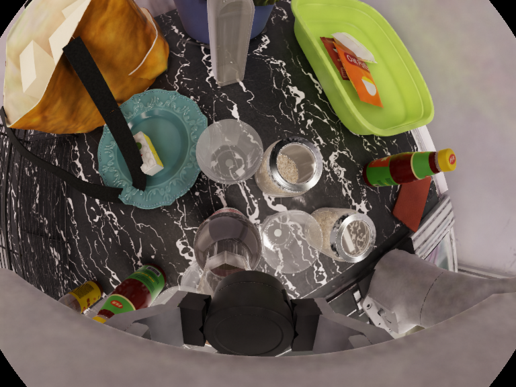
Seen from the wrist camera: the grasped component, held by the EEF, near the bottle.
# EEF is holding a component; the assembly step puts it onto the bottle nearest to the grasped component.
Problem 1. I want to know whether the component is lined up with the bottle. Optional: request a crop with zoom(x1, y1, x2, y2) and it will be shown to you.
zoom(190, 190, 340, 340)
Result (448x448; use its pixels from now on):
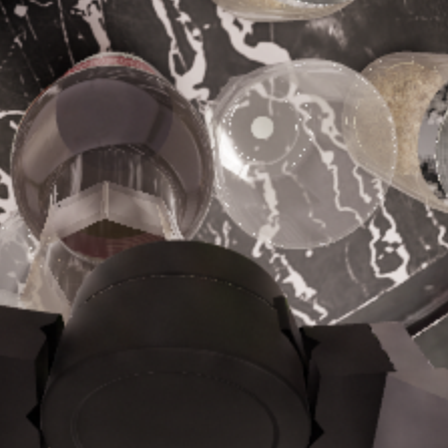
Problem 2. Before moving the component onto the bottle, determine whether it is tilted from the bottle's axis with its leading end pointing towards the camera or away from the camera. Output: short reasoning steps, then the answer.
If it were straight, the component would be seen about 28° from end-on
It's seen about 40° from end-on
Its back end leans 40 - 28 = 12° away from the camera, so its leading end points towards the camera
Answer: towards
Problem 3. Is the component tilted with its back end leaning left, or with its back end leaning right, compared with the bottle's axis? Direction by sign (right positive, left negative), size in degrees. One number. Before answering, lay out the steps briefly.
Leading end at (181, 327)
20 mm back along its center line: (175, 423)
If it were straight, that would be at (198, 397)
The difference has a component of 26.0 px left
At about 8.08 px/mm, that's 26.0 / 8.08 = 3.2 mm
Its back end leans asin(3.2 / 20) = 9° that way, so its leading end points right
Answer: -9
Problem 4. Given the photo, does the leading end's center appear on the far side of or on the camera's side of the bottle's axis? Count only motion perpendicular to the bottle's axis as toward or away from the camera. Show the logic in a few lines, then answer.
Leading end at (181, 327), bottle at (111, 295)
Gap along the axis ≈ 7.1 mm
Pushed straight on, it lands at (176, 308)
Its miss has a component of 18.9 px away from the camera
Scale that way ≈ 5.46 px/mm
Offset = 18.9 / 5.46 = 3.5 mm
Answer: far side
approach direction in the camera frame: [-0.14, 0.04, 0.99]
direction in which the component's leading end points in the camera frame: [0.01, -0.19, 0.98]
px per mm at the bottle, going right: 6.2
